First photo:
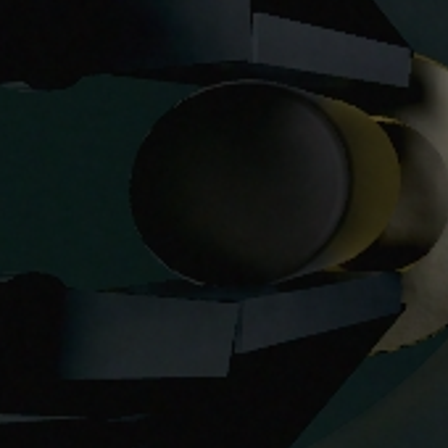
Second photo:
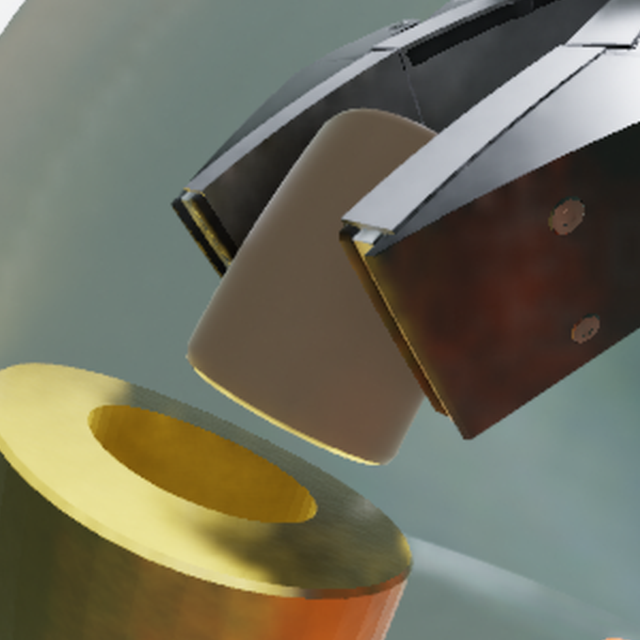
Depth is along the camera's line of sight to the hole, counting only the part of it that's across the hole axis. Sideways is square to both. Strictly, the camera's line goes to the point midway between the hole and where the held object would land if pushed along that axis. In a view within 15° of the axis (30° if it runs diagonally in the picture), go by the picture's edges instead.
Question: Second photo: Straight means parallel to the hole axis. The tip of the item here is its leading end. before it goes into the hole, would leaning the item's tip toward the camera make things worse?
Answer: yes
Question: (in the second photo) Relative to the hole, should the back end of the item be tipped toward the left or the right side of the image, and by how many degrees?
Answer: Toward the left side, 4 degrees
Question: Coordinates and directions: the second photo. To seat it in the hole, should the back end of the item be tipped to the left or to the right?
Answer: left
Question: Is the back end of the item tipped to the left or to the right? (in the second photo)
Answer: right
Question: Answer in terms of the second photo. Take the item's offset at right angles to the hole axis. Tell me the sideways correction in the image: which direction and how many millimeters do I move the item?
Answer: Left, 7.2 mm
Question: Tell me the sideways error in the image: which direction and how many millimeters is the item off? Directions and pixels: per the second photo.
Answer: Right, 7.2 mm
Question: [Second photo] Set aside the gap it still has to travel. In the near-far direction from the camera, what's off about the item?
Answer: It's too far from the camera.
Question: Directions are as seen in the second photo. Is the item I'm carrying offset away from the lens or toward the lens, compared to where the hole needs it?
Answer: It's offset away from the lens.
